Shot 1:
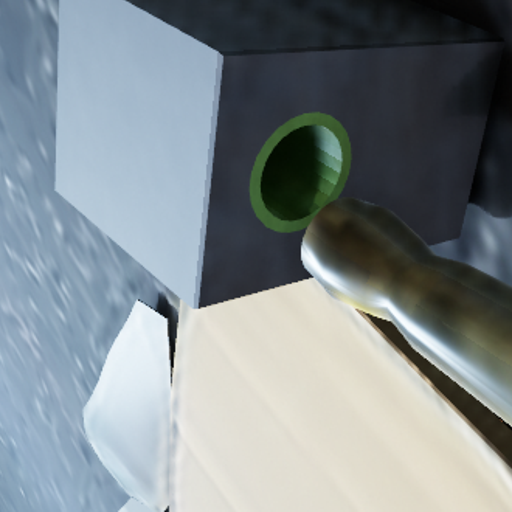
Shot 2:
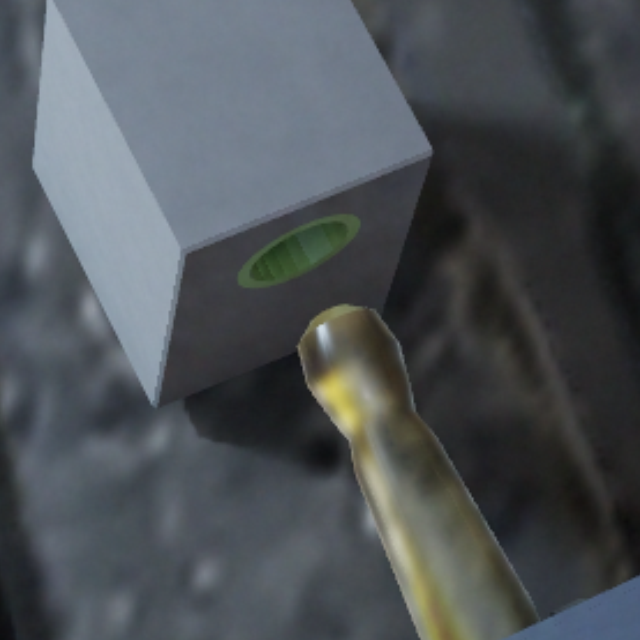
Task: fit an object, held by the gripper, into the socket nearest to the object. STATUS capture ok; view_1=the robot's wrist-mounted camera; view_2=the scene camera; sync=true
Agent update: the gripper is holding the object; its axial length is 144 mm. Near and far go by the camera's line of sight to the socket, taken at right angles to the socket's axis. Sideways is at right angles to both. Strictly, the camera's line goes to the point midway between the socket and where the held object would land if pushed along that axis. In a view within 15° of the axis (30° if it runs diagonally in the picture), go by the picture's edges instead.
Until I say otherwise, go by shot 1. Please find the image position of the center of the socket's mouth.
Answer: (302,173)
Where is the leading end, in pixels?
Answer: (322,228)
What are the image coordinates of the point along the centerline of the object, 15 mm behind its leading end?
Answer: (421,294)
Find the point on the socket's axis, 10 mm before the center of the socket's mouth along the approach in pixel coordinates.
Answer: (357,208)
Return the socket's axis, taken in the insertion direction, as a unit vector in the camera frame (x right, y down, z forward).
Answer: [-0.70, -0.42, 0.58]
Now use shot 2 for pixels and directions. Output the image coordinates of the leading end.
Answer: (330,313)
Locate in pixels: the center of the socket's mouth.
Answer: (298,251)
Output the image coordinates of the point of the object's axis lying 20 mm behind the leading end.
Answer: (404,475)
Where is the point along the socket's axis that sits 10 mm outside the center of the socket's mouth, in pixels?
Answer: (338,326)
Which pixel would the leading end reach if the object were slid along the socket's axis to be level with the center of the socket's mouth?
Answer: (290,239)
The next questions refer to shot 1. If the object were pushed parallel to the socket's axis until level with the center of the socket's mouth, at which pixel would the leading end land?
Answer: (267,191)
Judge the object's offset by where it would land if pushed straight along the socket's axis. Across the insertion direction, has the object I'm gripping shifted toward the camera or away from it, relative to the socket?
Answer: It has shifted toward the camera.
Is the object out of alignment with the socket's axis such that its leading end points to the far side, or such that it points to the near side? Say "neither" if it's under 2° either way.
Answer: near side
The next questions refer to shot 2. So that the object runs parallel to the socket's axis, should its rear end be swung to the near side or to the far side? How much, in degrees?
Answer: 3° to the near side
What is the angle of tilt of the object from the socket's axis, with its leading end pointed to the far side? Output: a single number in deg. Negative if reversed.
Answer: -3
